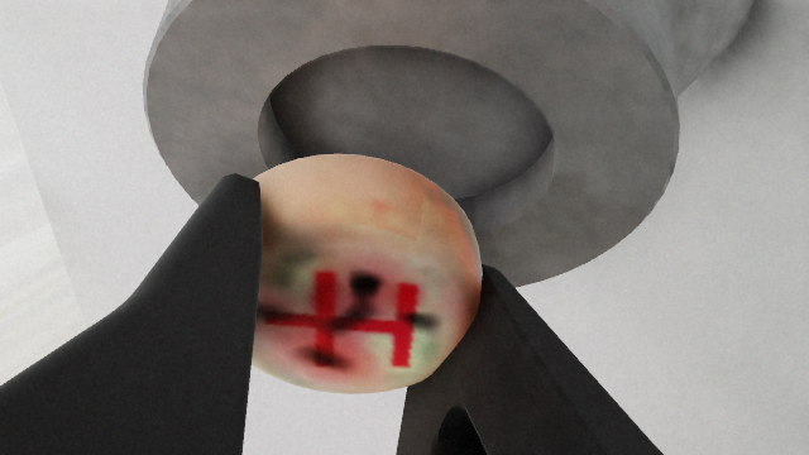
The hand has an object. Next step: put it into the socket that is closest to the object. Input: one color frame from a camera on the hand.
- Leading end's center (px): (349, 243)
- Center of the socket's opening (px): (405, 156)
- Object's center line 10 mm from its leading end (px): (340, 319)
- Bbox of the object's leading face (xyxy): [221, 145, 476, 324]
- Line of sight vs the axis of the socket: 50 degrees
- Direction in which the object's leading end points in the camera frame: [0.04, -0.70, 0.71]
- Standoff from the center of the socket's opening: 9 mm
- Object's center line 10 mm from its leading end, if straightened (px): (334, 328)
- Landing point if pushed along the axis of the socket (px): (360, 178)
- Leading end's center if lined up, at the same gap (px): (396, 222)
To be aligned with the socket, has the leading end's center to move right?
Yes
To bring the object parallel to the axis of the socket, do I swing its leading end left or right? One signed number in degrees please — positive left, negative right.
-3
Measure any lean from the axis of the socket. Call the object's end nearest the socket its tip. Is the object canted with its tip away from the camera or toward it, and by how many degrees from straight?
Tip away from the camera, 10°
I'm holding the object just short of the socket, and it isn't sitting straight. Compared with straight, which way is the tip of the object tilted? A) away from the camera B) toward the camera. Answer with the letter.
A
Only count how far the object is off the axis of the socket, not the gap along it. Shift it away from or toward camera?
Toward
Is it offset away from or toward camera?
Away
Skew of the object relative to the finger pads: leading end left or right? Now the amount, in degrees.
0 degrees
